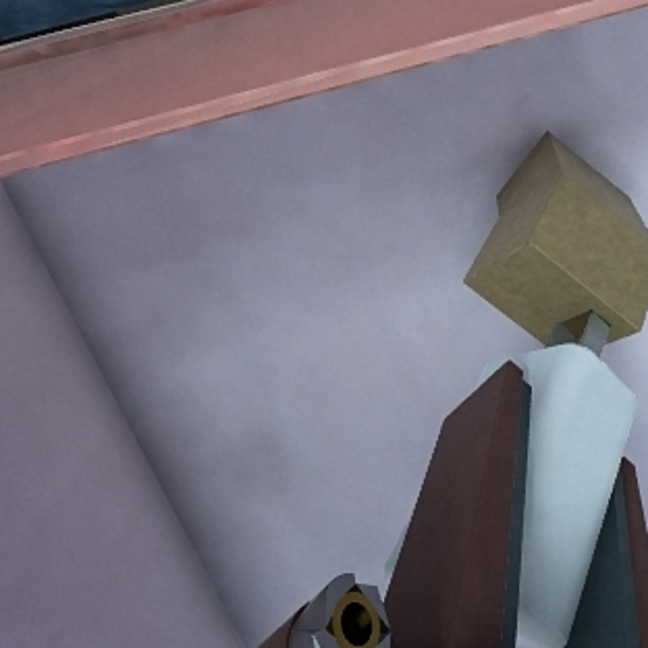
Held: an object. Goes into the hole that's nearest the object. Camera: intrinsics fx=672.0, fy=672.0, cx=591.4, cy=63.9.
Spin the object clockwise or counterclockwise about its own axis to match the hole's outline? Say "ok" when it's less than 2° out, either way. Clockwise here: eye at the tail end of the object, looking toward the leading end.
Counterclockwise

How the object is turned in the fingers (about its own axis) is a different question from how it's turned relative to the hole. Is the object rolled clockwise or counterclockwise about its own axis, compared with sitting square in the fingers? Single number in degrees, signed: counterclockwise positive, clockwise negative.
-7

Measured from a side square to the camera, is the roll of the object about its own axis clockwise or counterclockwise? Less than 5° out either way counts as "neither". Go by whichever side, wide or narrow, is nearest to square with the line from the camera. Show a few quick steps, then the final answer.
Across its leading end, its midline runs from (574, 316) to (590, 333)
Square to the camera, that would run from (571, 319) to (594, 330)
So it's rolled about 36° clockwise
Final answer: Clockwise

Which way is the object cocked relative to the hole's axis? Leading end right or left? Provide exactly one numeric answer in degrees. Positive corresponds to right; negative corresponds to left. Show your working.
Leading end at (582, 325)
30 mm back along its center line: (536, 440)
If it were straight, that would be at (537, 443)
The difference has a component of 2.5 px left
At about 4.63 px/mm, that's 2.5 / 4.63 = 0.5 mm
Its tail end leans asin(0.5 / 30) = 1° that way, so its leading end points right
Final answer: 1

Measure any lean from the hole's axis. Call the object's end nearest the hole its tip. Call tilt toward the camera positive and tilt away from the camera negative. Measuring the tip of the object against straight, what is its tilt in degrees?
-3°

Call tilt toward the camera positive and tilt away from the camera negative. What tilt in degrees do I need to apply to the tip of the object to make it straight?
+3°

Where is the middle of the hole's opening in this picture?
(584, 325)

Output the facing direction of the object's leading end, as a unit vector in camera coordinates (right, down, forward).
[0.33, -0.53, 0.78]

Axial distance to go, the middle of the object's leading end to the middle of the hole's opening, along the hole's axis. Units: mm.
1.3 mm

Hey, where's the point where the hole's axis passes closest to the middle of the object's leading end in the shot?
(582, 329)

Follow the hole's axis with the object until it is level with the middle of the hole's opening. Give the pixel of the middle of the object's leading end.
(584, 320)
